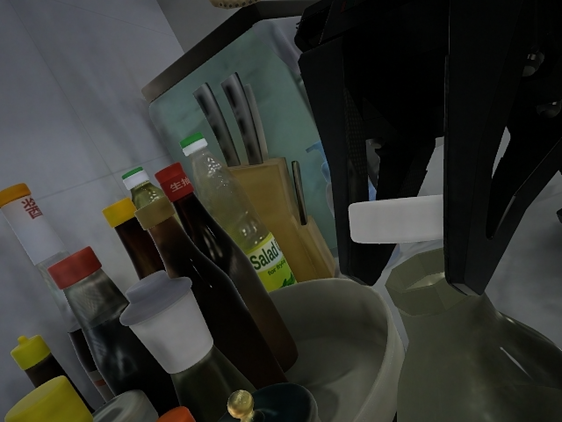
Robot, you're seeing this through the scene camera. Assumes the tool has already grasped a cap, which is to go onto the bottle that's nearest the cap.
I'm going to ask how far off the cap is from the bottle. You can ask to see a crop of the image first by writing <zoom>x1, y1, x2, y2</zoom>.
<zoom>320, 170, 500, 350</zoom>
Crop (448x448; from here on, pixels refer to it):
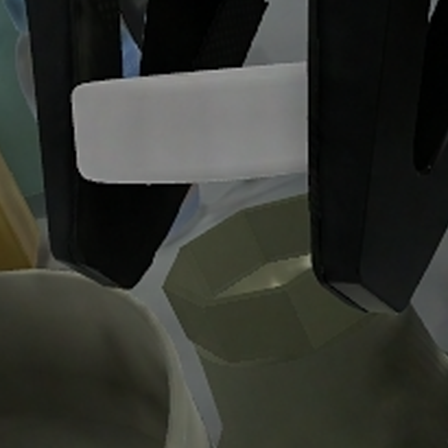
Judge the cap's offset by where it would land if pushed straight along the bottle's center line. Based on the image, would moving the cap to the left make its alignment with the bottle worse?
Yes
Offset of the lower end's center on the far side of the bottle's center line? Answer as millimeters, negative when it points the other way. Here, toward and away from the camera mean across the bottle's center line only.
-2.2
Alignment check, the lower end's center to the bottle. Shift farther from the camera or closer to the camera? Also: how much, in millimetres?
2.2 mm farther
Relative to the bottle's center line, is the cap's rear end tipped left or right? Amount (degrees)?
19.5° right
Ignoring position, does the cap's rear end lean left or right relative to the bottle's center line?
Right
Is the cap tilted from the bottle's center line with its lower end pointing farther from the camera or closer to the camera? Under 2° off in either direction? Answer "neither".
Closer
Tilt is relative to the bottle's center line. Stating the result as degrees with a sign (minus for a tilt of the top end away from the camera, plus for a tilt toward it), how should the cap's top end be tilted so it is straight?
+14.0°
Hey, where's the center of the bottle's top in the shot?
(261, 246)
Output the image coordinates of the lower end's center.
(211, 169)
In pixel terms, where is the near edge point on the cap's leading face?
(230, 183)
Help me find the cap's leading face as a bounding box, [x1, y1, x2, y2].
[79, 154, 352, 187]
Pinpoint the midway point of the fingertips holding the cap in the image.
(212, 283)
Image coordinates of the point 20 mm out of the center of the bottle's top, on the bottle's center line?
(194, 104)
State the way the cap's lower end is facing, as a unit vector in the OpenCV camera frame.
[0.10, 1.00, 0.02]
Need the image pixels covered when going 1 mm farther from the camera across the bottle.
3.5
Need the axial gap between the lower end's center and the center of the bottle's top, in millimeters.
12.4
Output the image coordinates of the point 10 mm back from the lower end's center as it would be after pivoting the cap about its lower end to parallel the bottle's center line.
(176, 96)
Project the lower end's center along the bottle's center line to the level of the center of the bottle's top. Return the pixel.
(253, 257)
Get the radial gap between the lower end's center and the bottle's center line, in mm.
2.6
